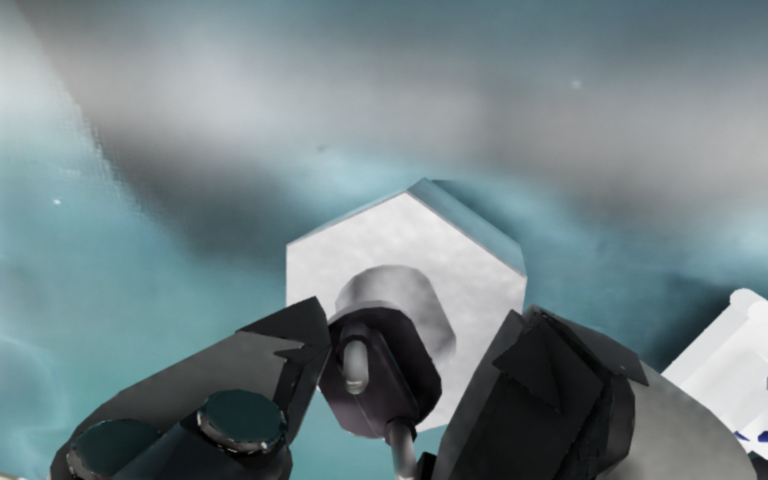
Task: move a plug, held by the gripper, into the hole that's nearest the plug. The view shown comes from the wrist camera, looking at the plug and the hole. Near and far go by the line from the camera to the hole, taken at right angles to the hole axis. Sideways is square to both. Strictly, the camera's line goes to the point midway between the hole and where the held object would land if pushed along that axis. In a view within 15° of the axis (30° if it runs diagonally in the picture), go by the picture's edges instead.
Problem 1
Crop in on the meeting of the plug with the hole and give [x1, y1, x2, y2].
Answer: [260, 160, 580, 480]
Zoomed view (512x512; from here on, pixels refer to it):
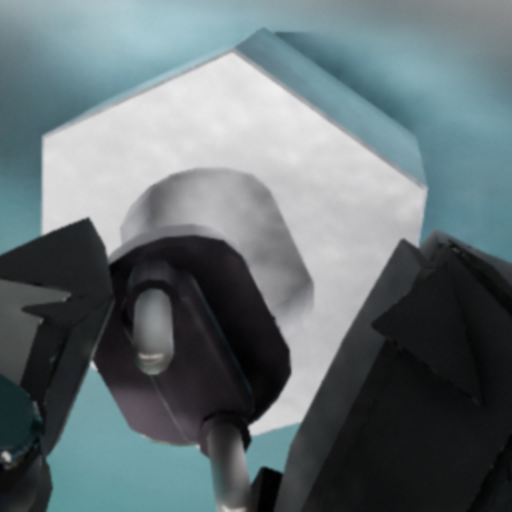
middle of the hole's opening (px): [215, 265]
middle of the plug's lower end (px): [184, 324]
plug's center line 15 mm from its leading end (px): [189, 377]
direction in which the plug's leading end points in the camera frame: [-0.06, -0.15, 0.99]
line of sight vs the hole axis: 27 degrees
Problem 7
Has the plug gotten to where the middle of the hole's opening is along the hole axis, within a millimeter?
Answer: no
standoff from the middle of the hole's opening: 20.0 mm
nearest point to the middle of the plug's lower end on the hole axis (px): [185, 325]
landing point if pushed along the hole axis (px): [215, 264]
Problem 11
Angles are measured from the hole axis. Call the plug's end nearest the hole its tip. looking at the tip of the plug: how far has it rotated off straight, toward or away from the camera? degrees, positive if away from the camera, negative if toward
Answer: +12°
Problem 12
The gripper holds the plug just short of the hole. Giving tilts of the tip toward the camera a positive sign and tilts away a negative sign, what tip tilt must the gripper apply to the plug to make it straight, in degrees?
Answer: +12°
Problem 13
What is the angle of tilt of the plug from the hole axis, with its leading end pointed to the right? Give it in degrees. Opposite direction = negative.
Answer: -13
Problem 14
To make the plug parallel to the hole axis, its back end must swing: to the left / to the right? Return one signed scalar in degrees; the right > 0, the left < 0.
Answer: -13
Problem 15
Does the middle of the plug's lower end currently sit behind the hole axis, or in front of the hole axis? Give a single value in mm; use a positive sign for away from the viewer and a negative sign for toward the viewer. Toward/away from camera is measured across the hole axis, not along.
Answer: -0.2
